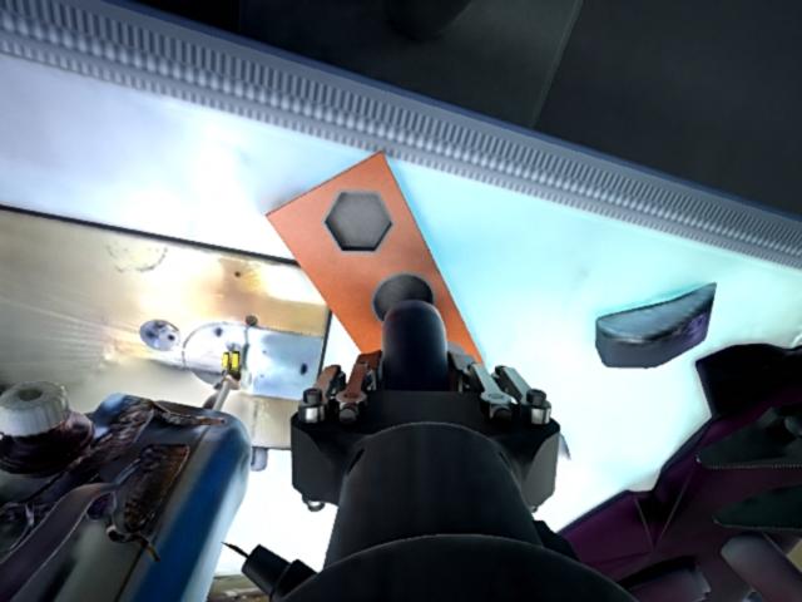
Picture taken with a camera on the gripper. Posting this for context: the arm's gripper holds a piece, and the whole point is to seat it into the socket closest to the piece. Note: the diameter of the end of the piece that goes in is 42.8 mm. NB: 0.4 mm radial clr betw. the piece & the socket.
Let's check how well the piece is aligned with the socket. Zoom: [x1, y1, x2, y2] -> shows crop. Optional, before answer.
[320, 230, 500, 410]
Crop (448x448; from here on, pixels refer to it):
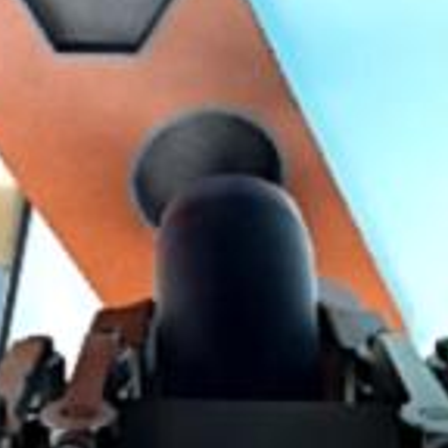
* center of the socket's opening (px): (209, 180)
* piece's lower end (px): (231, 226)
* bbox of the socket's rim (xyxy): [134, 112, 281, 244]
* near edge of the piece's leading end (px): (214, 173)
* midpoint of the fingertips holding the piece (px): (233, 308)
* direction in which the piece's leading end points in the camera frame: [0.00, -0.61, 0.79]
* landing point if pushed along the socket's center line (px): (225, 207)

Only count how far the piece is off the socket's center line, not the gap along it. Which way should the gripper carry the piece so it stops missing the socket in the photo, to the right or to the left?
It should carry it to the left.

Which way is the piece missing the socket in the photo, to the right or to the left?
It's missing it to the right.

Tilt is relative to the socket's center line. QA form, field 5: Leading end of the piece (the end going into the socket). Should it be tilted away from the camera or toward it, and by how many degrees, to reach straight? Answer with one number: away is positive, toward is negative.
9°

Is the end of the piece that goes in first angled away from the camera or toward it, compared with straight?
toward

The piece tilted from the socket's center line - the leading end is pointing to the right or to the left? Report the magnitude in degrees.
right, 9°

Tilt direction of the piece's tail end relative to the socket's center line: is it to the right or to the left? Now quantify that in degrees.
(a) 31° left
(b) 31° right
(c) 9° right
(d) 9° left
d

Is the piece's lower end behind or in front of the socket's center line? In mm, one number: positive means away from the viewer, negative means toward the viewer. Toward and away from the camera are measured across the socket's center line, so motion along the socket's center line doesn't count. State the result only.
10.5

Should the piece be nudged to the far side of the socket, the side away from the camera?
No
